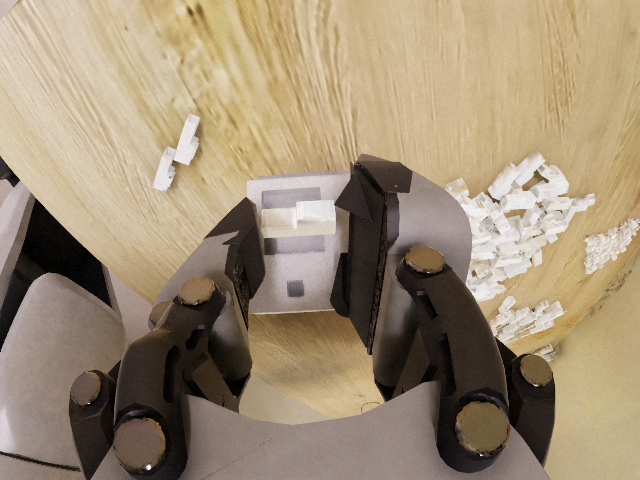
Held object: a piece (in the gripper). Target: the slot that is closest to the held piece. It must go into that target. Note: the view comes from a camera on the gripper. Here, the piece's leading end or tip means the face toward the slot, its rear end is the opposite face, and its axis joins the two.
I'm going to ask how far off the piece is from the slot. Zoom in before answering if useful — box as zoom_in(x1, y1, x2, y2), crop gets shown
zoom_in(250, 170, 410, 330)
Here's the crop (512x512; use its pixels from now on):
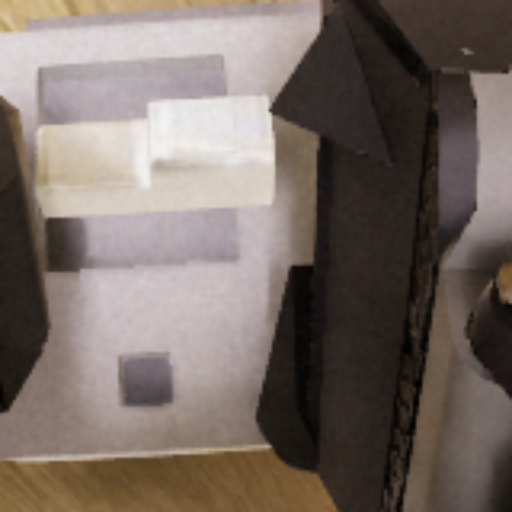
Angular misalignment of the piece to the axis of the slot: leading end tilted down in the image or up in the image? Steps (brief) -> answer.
Leading end at (156, 179)
10 mm back along its center line: (150, 127)
If it were straight, that would be at (151, 152)
The difference has a component of 26.3 px up in the image
At about 9.03 px/mm, that's 26.3 / 9.03 = 2.9 mm
Its rear end leans asin(2.9 / 10) = 17° that way, so its leading end points down in the image
=> down
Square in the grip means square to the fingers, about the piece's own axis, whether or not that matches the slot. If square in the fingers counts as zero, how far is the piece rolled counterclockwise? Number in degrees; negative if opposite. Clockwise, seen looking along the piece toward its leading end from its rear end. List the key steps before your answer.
Across its leading end, its midline runs from (44, 186) to (269, 173)
Square in the fingers, that would run from (44, 187) to (269, 173)
So it's rolled about 0°
=> 0
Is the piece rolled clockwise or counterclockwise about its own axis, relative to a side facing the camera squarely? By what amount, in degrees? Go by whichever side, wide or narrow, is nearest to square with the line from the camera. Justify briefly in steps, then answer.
Across its leading end, its midline runs from (44, 186) to (269, 173)
Square to the camera, that would run from (44, 193) to (268, 167)
So it's rolled about 4° clockwise
=> clockwise, 4°
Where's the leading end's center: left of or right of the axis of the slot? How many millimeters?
right, 3.7 mm
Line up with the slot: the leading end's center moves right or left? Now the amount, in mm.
left, 3.7 mm
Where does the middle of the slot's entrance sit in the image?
(137, 230)
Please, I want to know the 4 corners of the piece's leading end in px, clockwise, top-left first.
(45, 154), (266, 141), (273, 206), (43, 220)
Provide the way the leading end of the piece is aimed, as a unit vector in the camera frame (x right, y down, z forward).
[0.01, 0.51, 0.86]
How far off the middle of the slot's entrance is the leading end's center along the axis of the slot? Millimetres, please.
Hard to tell when looking along the axis: probably 13 to 28 mm. A look from the side would help.
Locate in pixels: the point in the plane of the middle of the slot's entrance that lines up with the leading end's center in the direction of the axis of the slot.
(165, 225)
